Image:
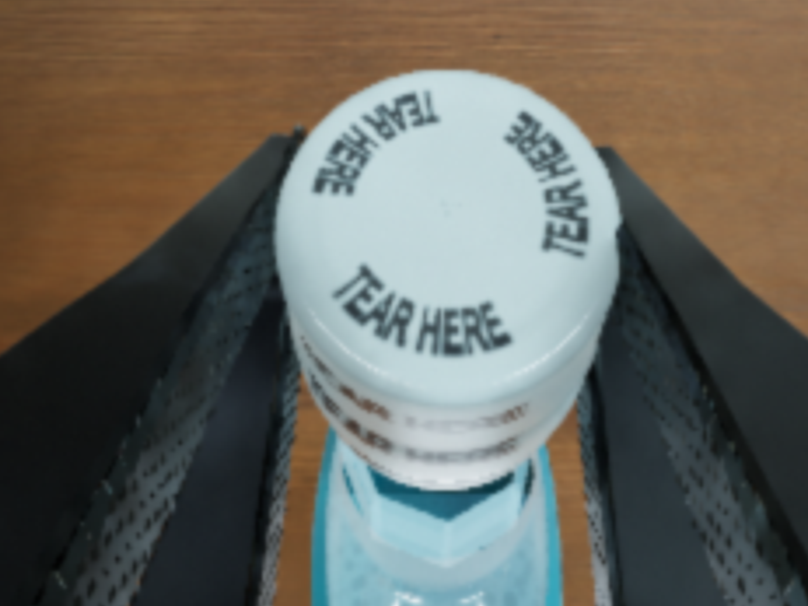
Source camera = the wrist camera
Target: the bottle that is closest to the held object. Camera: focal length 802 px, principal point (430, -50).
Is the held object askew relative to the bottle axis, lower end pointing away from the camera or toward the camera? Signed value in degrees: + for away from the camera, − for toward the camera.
+10.8
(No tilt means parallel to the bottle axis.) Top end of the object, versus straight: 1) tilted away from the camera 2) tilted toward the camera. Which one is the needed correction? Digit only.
1
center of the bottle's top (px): (440, 417)
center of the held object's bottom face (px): (442, 331)
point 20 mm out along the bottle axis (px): (443, 338)
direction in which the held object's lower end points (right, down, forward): [0.00, 0.68, 0.73]
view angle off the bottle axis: 23.8 deg
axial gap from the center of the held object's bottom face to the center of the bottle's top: 20.9 mm
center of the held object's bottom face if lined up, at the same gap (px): (443, 334)
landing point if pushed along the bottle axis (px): (439, 415)
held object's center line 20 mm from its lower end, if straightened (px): (446, 229)
